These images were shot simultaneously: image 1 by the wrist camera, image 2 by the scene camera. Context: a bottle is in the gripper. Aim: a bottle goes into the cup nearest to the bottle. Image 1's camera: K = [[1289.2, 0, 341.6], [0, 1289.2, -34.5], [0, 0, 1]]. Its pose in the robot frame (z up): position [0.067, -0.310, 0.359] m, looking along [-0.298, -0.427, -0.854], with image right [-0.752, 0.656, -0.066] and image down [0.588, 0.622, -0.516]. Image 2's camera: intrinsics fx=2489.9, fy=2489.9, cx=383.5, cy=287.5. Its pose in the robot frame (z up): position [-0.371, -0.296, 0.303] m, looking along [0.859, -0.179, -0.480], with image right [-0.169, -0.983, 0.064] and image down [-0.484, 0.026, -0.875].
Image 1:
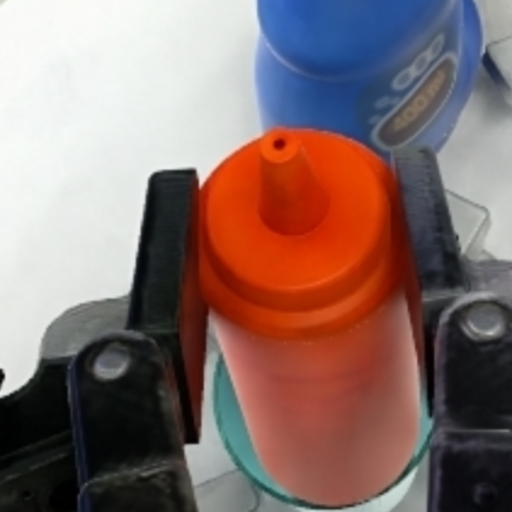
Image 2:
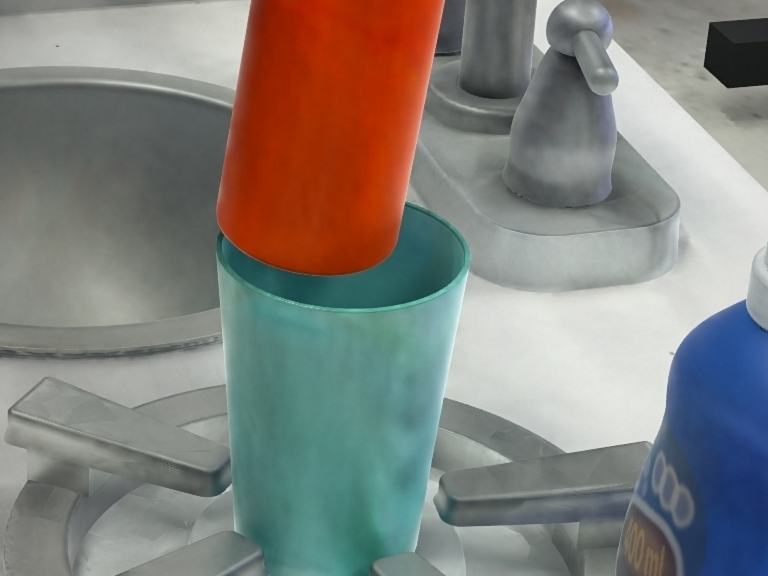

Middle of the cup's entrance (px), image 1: (327, 386)
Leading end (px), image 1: (335, 419)
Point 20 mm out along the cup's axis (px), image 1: (319, 361)
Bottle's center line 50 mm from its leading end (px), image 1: (316, 321)
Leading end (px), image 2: (306, 228)
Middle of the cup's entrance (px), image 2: (343, 248)
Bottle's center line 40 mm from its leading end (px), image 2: (340, 43)
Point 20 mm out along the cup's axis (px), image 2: (349, 153)
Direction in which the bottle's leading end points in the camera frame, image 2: [-0.17, 0.83, 0.53]
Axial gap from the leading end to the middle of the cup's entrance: 2.8 mm
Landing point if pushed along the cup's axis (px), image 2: (305, 241)
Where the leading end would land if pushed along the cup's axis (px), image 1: (336, 422)

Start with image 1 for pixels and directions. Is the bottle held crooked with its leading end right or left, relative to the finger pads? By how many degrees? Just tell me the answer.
Right, 1.6°

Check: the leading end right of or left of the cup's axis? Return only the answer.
Right

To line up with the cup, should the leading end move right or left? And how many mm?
Left, 2.0 mm

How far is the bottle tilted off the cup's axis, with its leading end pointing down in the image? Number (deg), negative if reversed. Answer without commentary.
7.3

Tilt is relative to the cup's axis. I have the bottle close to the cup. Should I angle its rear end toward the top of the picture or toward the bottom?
Bottom

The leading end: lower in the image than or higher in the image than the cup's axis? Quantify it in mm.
Lower, 7.4 mm

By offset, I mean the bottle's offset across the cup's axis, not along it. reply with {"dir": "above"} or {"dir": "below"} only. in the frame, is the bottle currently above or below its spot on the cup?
{"dir": "below"}
